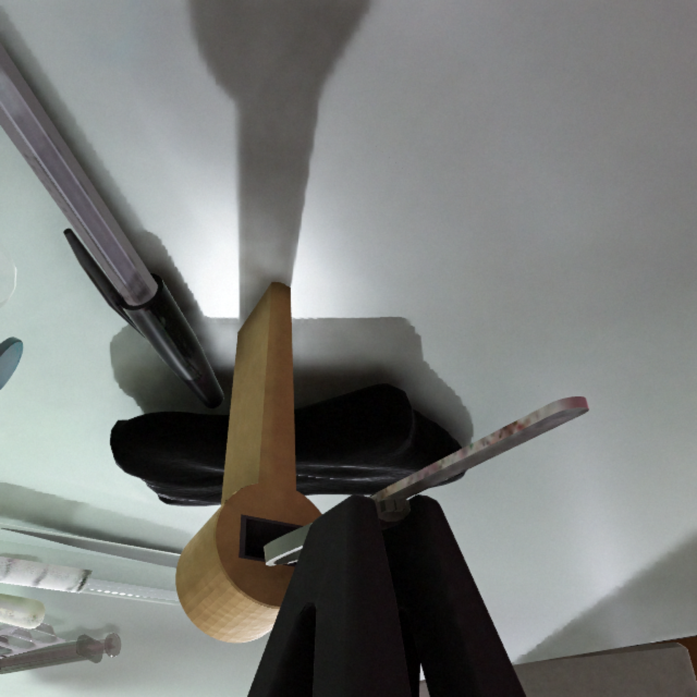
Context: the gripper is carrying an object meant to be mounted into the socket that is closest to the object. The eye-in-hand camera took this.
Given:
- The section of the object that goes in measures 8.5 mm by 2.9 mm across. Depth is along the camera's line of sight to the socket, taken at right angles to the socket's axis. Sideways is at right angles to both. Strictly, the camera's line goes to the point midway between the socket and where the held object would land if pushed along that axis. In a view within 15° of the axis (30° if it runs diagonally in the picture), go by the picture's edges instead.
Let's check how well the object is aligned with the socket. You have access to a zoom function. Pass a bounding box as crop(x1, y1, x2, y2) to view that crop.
crop(160, 490, 350, 680)
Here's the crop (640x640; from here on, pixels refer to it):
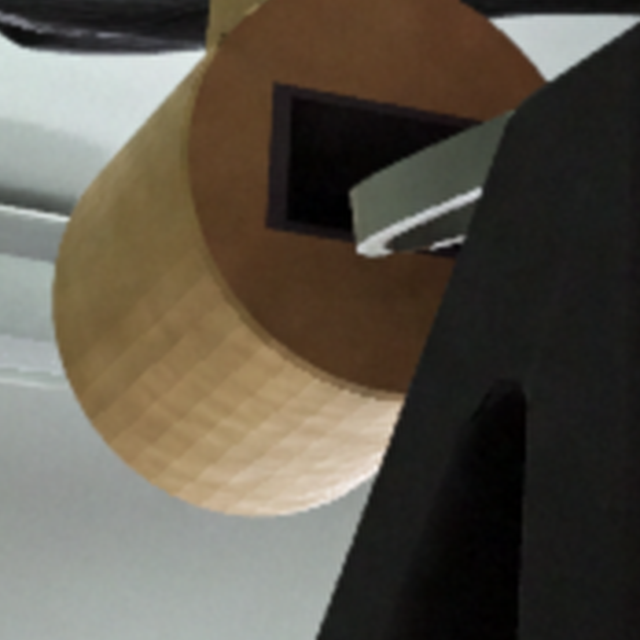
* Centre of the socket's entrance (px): (394, 175)
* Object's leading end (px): (391, 226)
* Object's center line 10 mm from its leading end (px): (464, 190)
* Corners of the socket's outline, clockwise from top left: (291, 96), (497, 134), (497, 255), (285, 220)
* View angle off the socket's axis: 32°
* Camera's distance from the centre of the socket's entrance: 16.1 cm
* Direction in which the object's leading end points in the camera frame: [-0.45, 0.39, 0.80]
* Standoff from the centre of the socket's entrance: 5.8 mm
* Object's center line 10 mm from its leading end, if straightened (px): (469, 158)
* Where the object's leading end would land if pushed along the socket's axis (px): (349, 263)
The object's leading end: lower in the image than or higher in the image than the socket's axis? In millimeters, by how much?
Lower, 2.0 mm
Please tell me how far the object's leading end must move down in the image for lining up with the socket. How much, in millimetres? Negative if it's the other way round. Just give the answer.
-2.0
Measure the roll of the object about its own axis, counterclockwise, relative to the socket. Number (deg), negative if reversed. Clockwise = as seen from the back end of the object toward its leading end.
13
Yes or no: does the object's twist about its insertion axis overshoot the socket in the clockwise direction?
No
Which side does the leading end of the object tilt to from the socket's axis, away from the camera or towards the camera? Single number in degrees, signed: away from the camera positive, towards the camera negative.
8
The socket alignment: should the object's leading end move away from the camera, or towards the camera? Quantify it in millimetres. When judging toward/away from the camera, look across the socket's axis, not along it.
Away, 5.9 mm
